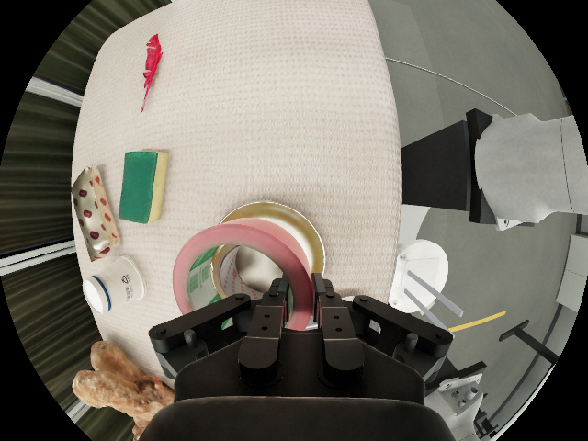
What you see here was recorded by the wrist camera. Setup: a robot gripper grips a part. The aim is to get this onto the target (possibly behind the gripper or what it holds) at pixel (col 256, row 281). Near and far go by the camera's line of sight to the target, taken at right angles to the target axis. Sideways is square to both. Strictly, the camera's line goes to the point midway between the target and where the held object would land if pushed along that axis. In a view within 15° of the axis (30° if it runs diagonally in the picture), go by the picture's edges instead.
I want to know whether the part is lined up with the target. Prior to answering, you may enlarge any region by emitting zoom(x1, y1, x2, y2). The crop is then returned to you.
zoom(170, 170, 390, 390)
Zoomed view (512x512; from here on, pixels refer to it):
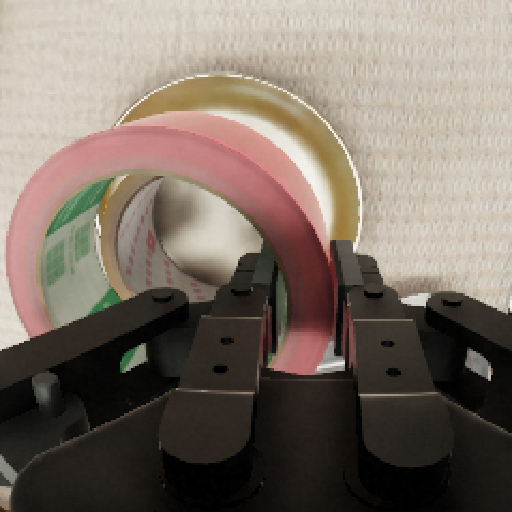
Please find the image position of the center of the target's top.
(201, 259)
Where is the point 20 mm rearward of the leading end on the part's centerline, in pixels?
(175, 269)
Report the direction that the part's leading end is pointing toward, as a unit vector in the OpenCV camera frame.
[0.03, -0.10, 0.99]
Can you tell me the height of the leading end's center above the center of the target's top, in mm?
19.3
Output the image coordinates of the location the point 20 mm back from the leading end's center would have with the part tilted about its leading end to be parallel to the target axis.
(175, 270)
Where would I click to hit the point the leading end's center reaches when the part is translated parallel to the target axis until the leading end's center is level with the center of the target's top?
(200, 230)
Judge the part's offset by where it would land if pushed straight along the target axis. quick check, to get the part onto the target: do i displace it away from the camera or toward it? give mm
away from the camera, 11.3 mm
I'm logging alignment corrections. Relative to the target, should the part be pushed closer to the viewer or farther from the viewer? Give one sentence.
It should be pushed farther from the viewer.
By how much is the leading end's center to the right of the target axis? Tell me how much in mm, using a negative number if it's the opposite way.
-6.3
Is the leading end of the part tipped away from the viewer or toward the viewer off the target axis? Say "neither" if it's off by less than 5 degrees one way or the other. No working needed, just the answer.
neither
